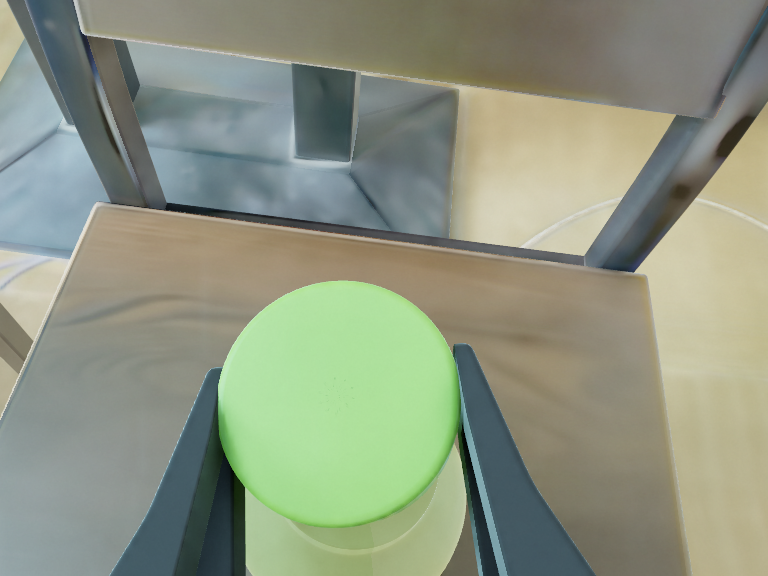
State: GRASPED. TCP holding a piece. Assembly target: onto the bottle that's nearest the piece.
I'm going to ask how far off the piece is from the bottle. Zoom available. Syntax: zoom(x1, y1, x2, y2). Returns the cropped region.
zoom(180, 116, 640, 576)
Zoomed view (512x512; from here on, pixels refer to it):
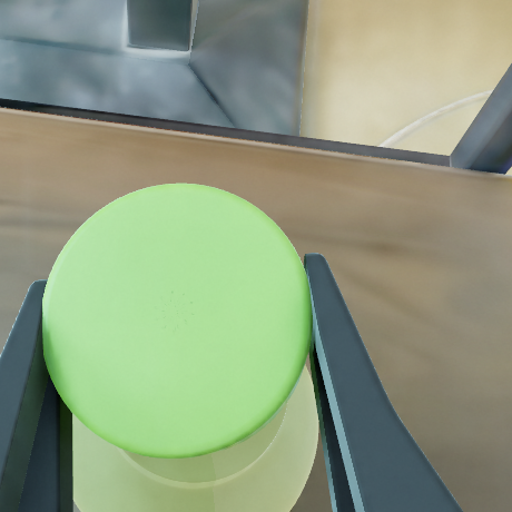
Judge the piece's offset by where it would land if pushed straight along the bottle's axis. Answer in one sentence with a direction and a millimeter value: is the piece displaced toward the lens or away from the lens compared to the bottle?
It is displaced 6 mm away from the lens.
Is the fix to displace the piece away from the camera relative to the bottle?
No
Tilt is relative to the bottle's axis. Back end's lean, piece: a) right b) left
b
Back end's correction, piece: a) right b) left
a
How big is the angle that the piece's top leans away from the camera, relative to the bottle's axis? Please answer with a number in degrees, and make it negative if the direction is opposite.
-11
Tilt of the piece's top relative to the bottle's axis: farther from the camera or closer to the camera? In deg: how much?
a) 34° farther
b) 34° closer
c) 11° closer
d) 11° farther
c
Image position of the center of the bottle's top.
[195, 380]
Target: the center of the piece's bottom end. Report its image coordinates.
[189, 329]
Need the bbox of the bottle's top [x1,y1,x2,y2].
[98, 289, 290, 483]
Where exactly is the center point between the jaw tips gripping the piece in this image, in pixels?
[179, 277]
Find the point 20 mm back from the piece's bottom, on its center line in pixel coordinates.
[175, 313]
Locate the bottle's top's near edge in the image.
[179, 482]
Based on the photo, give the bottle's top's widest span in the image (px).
194 px
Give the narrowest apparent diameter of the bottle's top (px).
191 px
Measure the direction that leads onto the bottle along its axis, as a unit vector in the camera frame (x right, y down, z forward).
[-0.09, 0.48, 0.87]
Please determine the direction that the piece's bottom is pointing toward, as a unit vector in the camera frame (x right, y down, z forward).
[0.07, 0.32, 0.94]
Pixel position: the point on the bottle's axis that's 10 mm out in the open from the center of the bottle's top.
[197, 368]
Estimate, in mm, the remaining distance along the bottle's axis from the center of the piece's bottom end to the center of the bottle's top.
Can't tell exactly from nearly end-on: probably 10 to 27 mm. A look from the side would help.
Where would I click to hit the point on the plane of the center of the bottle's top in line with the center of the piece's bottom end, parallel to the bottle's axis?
[186, 350]
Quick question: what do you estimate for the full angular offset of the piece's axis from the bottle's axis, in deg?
14°
